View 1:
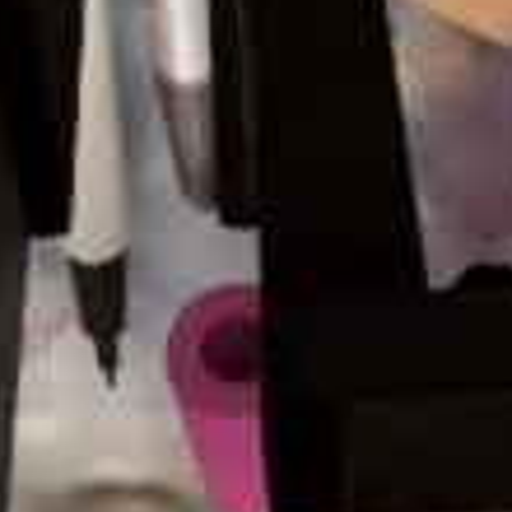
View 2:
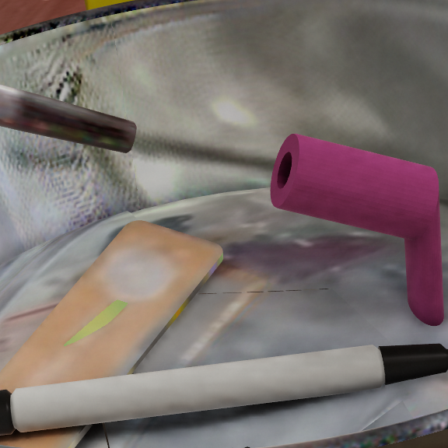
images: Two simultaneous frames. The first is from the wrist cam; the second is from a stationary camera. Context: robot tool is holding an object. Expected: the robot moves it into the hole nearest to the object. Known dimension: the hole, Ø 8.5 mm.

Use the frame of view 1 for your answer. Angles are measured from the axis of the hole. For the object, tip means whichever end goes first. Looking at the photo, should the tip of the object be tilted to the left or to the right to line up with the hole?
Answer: To the right.

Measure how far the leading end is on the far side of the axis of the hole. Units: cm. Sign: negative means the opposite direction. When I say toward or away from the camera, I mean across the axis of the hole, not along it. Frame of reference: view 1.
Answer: 0.13

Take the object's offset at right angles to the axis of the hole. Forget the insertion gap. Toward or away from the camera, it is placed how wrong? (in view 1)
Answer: Too far away from the camera

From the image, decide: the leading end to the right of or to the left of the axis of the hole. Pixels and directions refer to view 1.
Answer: right

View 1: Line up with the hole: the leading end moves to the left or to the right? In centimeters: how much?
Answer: left, 0.22 cm
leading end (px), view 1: (213, 187)
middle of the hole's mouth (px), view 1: (235, 348)
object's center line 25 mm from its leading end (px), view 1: (194, 55)
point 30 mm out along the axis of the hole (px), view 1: (202, 223)
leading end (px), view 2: (133, 138)
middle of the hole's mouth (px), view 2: (284, 170)
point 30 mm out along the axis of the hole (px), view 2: (155, 139)
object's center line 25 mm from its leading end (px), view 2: (22, 110)
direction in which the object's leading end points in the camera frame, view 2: [0.97, 0.23, 0.11]
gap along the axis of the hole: 3.44 cm
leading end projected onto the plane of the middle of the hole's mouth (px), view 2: (280, 173)
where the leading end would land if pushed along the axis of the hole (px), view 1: (250, 333)

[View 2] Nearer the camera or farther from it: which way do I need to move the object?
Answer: Nearer the camera.

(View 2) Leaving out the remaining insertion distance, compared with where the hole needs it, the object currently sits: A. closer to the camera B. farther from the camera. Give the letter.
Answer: B
